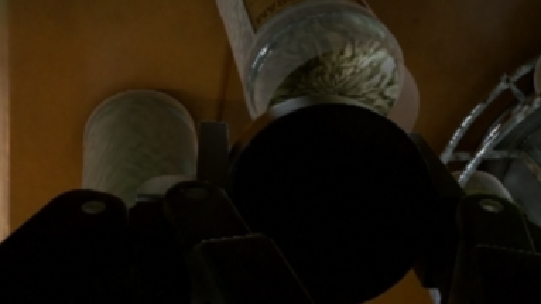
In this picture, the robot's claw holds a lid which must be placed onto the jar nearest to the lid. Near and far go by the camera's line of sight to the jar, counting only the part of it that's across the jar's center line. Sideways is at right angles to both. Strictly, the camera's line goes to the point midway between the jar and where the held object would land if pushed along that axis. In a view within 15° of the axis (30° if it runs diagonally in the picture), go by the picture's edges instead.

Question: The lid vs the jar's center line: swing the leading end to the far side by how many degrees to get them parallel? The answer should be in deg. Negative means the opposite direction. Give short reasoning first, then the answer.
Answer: If it were straight, the lid would be seen about 43° from end-on
It's seen about 20° from end-on
Its tail end leans 43 - 20 = 23° to the near side, so its leading end points to the far side
=> -23
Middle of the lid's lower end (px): [318, 192]
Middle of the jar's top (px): [330, 94]
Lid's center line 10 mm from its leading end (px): [328, 206]
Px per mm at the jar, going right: 3.8
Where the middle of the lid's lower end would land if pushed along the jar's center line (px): [288, 113]
